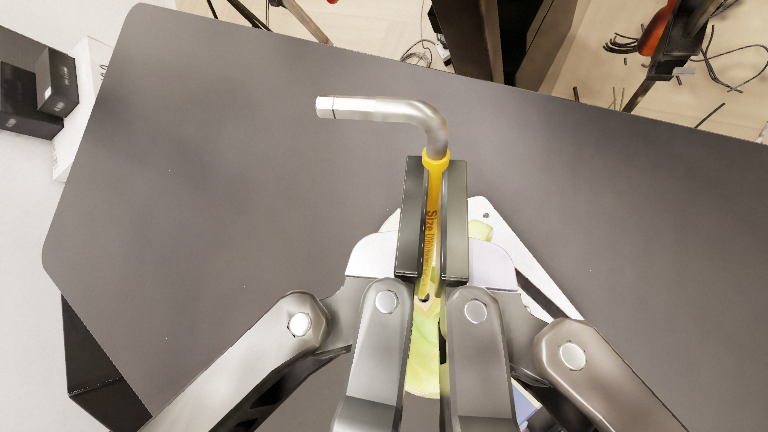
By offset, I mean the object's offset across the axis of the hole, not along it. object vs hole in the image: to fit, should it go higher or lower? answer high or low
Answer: high
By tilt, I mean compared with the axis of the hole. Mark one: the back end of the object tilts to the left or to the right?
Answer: right
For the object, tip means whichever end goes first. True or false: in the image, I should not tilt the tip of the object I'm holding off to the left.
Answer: True
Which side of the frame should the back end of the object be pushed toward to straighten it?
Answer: Left
